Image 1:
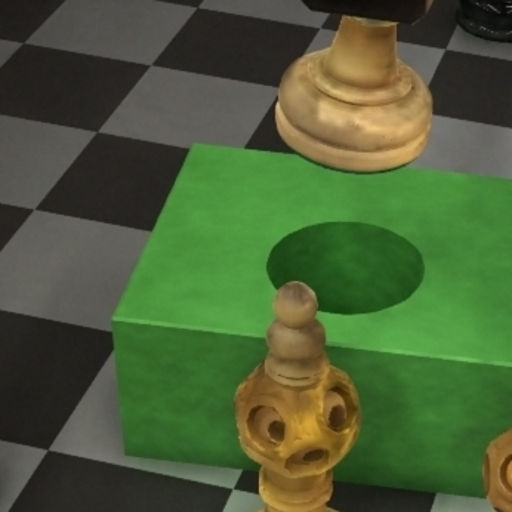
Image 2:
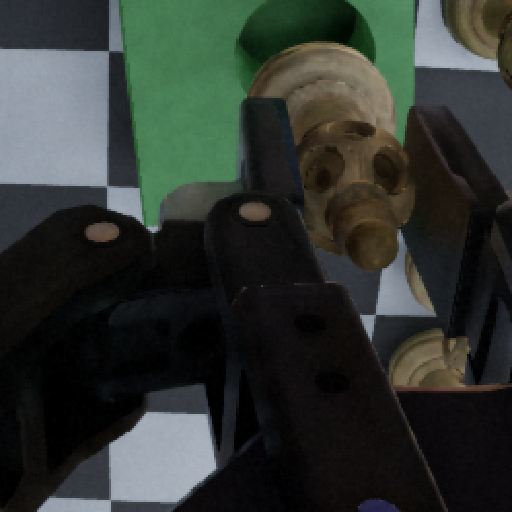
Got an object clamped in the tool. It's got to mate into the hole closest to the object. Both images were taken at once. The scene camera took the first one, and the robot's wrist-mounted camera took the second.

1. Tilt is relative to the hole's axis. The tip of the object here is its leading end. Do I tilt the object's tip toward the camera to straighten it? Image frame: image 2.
Yes.
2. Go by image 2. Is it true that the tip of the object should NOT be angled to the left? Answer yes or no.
yes
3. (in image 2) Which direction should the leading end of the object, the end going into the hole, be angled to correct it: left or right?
right
